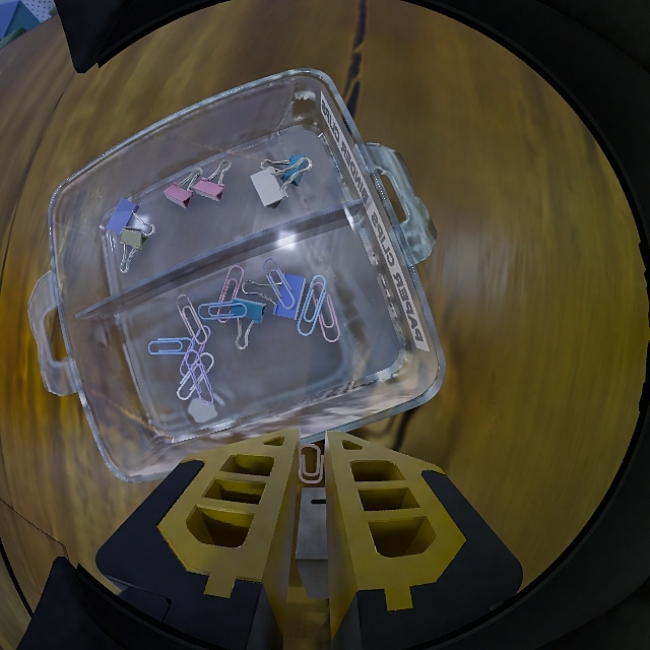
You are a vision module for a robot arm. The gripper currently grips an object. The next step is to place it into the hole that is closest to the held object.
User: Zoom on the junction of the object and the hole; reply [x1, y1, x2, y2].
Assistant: [250, 410, 360, 520]
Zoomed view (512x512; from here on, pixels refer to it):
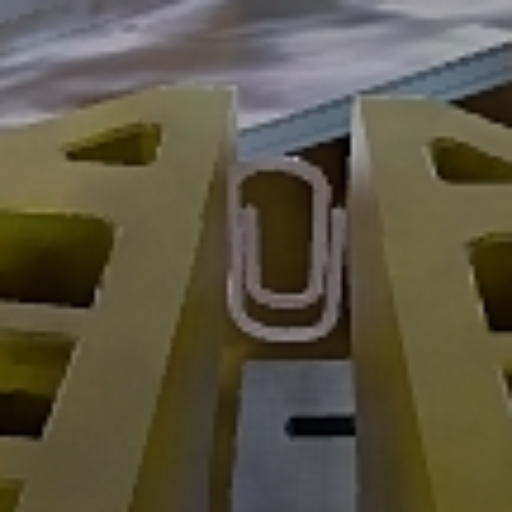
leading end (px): [283, 337]
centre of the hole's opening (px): [346, 425]
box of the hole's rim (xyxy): [283, 412, 408, 438]
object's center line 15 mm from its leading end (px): [284, 255]
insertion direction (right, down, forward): [0.07, 0.93, 0.35]
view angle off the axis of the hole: 38°
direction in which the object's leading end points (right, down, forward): [-0.04, 0.78, 0.62]
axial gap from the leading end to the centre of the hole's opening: 2.3 mm
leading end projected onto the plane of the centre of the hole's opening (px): [286, 355]
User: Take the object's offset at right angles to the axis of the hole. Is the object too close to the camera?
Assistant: No.
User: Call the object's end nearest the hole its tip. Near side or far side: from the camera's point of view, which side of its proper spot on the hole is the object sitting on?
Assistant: Far side
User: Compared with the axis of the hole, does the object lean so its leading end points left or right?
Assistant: left
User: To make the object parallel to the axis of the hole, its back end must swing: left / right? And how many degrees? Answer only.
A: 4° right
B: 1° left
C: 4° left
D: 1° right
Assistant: C
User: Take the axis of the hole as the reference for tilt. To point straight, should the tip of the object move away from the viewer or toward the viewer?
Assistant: toward
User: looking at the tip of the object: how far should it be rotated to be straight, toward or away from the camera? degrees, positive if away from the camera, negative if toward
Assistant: -19°
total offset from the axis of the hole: 8.8 mm
